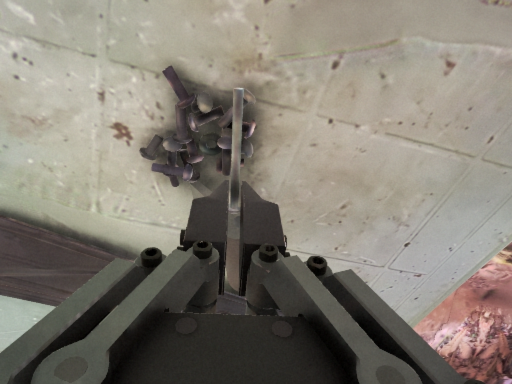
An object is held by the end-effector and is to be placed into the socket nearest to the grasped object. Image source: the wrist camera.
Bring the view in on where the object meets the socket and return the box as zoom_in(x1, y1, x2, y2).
zoom_in(180, 140, 280, 240)
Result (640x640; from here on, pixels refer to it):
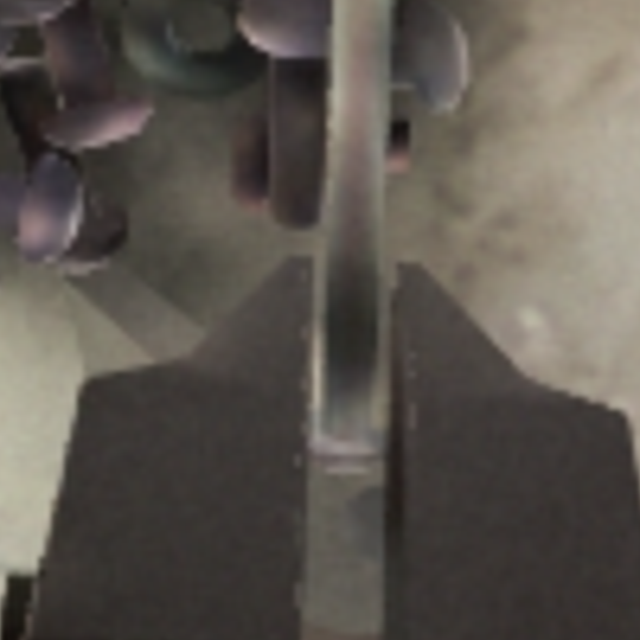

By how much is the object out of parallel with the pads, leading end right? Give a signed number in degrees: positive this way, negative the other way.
2

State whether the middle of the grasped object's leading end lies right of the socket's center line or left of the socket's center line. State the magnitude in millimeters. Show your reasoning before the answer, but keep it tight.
Leading end at [344, 456], socket at [391, 522]
Gap along the axis ≈ 7.2 mm
Pushed straight in, it lands at [354, 526]
Its miss has a component of 37.7 px left
Scale that way ≈ 13.64 px/mm
Offset = 37.7 / 13.64 = 2.8 mm
Final answer: 2.8 mm left

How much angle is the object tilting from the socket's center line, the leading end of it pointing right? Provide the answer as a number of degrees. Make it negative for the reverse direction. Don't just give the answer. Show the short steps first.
Leading end at [344, 456]
30 mm back along its center line: [356, 105]
If it were straight, that would be at [294, 115]
The difference has a component of 63.2 px right
At about 15.82 px/mm, that's 63.2 / 15.82 = 4.0 mm
Its tail end leans asin(4.0 / 30) = 8° that way, so its leading end points left
Final answer: -8
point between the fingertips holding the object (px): [352, 282]
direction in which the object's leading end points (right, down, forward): [-0.06, 0.78, 0.63]
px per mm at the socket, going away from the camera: 9.7
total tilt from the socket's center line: 8°
